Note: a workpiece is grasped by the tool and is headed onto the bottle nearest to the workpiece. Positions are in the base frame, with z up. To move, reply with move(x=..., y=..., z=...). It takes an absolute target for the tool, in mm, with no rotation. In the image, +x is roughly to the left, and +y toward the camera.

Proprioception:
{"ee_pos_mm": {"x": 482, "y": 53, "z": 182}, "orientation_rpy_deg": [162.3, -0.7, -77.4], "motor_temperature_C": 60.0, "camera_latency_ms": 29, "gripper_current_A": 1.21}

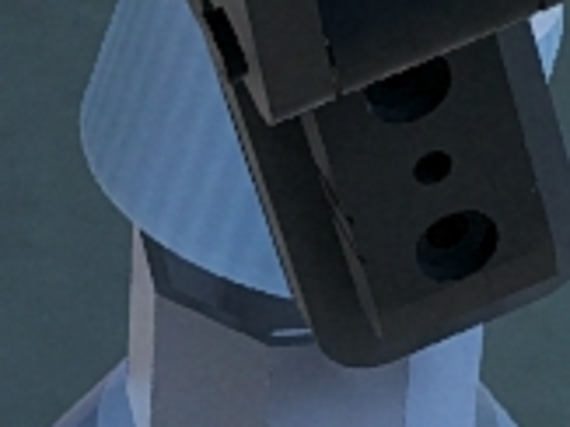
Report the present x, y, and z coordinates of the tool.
{"x": 482, "y": 53, "z": 182}

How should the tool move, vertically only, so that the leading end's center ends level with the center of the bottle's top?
move(x=482, y=53, z=175)
